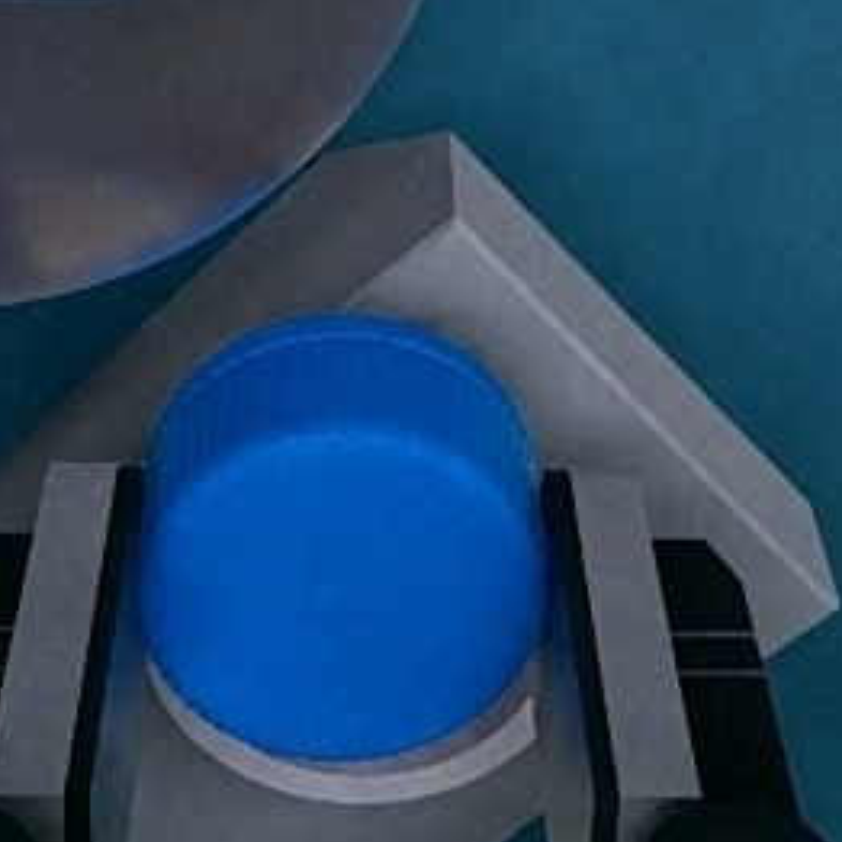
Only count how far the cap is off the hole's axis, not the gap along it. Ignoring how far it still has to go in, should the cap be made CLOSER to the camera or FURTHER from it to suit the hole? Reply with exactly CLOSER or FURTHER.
FURTHER

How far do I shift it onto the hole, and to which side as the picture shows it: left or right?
2.1 mm to the right
